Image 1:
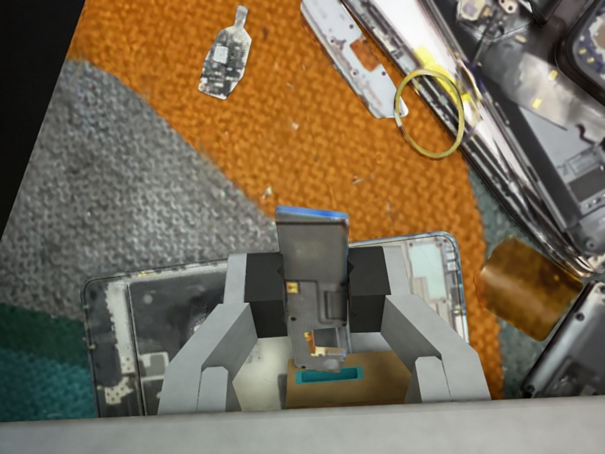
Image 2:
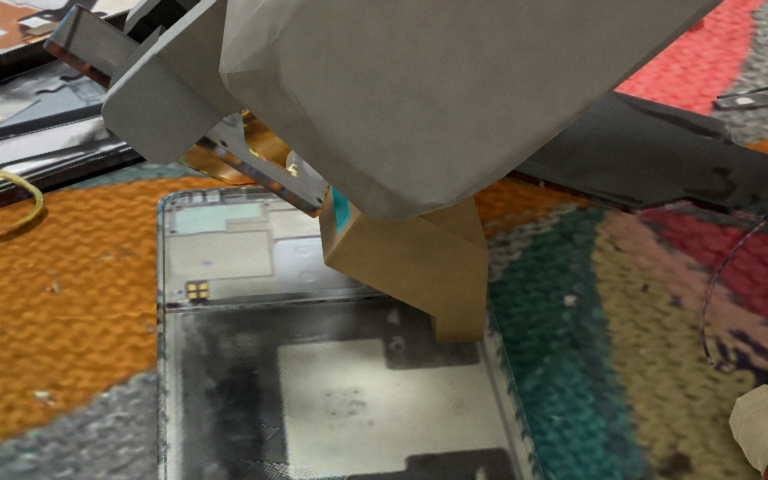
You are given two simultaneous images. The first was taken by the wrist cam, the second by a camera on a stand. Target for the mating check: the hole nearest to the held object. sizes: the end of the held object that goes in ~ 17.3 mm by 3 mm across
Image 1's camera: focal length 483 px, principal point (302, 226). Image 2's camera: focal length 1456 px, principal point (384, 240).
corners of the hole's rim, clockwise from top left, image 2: (341, 167), (349, 213), (337, 229), (331, 182)
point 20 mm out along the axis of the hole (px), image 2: (259, 158)
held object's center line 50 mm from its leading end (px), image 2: (128, 67)

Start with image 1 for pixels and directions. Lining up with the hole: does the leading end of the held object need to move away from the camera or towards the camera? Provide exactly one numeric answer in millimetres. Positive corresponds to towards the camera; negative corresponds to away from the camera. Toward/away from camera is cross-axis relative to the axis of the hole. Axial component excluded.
0.4
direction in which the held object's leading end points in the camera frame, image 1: [0.04, 0.77, 0.63]
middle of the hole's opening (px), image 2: (339, 197)
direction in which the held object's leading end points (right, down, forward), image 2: [0.79, 0.52, 0.33]
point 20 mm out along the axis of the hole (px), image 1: (322, 333)

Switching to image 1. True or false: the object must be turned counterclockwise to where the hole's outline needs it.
True
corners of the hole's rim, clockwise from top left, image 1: (301, 372), (356, 367), (357, 378), (301, 382)
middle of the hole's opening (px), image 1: (329, 375)
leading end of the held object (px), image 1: (319, 368)

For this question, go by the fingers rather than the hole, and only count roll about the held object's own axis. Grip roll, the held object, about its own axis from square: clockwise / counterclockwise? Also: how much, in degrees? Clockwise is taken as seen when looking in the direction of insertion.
clockwise, 7 degrees
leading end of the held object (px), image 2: (327, 198)
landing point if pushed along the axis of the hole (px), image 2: (340, 205)

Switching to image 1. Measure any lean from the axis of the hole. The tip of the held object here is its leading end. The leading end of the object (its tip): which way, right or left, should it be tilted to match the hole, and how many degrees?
Right, 5°
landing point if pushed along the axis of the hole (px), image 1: (320, 375)
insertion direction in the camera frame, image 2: [0.83, 0.40, 0.38]

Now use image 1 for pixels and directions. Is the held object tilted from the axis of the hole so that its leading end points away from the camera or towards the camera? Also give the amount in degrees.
away, 6 degrees

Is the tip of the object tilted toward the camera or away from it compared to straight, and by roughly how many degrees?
Away from the camera, 6°
